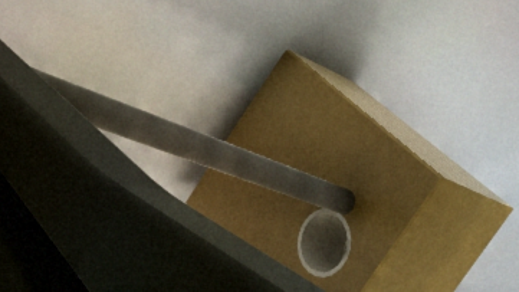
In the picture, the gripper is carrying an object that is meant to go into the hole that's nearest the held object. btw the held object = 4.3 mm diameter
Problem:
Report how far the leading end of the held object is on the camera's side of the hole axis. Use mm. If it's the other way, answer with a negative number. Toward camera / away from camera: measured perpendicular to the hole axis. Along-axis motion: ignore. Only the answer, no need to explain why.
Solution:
+2.4
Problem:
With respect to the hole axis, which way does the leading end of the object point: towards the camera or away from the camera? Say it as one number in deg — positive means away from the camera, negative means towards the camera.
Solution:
+1
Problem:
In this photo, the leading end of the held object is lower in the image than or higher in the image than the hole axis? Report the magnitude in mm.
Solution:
Higher, 7.5 mm
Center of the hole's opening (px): (323,242)
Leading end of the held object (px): (344,201)
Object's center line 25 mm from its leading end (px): (244,164)
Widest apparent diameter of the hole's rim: 60 px
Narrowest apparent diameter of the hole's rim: 46 px
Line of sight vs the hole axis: 40 deg
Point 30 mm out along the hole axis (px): (196,201)
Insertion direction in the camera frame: [0.75, 0.38, 0.54]
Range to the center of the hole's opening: 14.7 cm
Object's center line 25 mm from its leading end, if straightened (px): (243,163)
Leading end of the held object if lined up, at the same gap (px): (321,241)
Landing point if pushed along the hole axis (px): (346,202)
